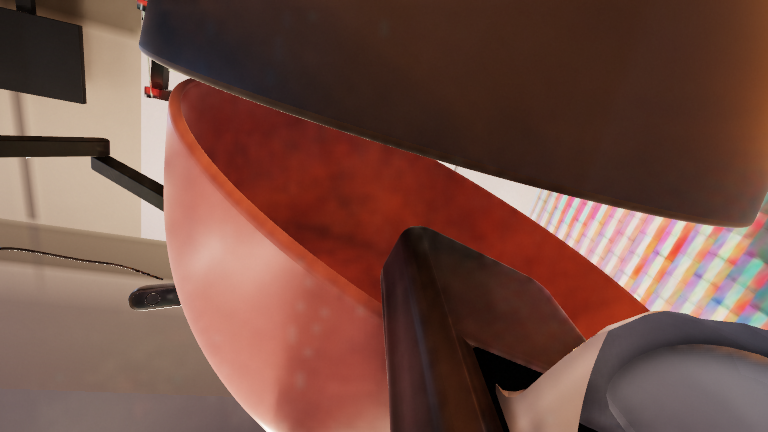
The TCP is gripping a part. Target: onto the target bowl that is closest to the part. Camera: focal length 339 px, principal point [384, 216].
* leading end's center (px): [448, 196]
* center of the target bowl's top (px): [434, 118]
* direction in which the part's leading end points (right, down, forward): [0.47, -0.82, -0.32]
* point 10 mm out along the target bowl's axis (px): [426, 145]
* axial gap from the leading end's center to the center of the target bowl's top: 23.4 mm
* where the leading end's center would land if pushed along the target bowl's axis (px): [471, 130]
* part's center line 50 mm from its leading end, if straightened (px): [408, 310]
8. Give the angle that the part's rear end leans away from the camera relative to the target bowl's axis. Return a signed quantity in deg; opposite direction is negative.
-4
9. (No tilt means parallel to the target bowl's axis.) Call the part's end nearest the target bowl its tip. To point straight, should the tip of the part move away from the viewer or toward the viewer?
toward
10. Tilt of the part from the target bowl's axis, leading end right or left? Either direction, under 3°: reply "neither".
right
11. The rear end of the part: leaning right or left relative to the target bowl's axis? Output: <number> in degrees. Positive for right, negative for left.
-13
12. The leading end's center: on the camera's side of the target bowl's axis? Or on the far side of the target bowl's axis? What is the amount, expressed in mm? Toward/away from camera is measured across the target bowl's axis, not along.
Unclear from this view: probably between 13.0 mm to the camera's side and 6.0 mm to the far side. A closer look or another angle would help.
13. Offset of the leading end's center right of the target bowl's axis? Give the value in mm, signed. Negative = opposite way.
13.4
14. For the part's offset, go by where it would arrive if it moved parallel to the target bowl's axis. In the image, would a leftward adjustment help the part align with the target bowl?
Yes
